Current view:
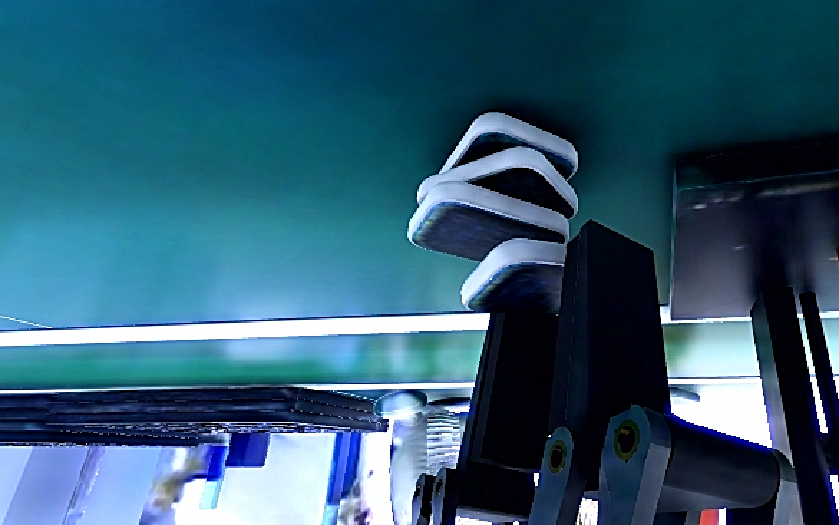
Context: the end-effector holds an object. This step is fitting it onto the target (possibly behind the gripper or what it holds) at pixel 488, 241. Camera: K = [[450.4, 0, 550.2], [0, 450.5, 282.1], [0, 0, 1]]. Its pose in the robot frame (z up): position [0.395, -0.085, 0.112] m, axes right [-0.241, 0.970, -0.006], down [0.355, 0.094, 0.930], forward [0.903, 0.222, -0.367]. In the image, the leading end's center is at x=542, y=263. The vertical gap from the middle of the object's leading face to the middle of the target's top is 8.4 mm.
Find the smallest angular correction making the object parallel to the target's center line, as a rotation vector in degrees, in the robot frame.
[10, 4, 0]
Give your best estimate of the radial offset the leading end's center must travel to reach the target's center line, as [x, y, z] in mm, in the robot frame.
[5.3, -17.6, 0.0]
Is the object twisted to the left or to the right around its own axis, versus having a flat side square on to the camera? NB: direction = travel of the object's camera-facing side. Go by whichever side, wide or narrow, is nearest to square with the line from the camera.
right
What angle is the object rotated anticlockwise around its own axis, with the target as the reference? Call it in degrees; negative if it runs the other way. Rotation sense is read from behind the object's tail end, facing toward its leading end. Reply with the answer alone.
-1
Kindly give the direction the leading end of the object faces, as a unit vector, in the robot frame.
[0.07, -0.17, -0.98]
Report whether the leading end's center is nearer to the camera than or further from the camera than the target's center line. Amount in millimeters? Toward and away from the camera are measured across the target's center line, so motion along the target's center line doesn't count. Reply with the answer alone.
nearer, 3 mm
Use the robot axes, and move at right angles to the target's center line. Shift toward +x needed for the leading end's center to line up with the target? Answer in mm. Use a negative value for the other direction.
5
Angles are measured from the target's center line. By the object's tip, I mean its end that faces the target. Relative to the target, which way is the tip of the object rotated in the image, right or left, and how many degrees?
Left, 10 degrees
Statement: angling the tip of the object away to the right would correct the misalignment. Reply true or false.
true
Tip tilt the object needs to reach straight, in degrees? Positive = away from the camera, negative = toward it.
-3°
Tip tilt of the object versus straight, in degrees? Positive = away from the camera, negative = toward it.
+3°
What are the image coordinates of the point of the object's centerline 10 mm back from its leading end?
x=548, y=291
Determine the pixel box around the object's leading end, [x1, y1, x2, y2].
[465, 231, 620, 287]
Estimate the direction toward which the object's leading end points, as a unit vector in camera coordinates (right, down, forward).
[-0.17, -0.90, 0.39]
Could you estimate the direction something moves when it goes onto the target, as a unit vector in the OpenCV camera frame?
[0.01, -0.93, 0.37]
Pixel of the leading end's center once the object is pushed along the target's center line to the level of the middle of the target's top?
x=543, y=240
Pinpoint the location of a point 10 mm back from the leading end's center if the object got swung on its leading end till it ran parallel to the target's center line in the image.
x=542, y=292
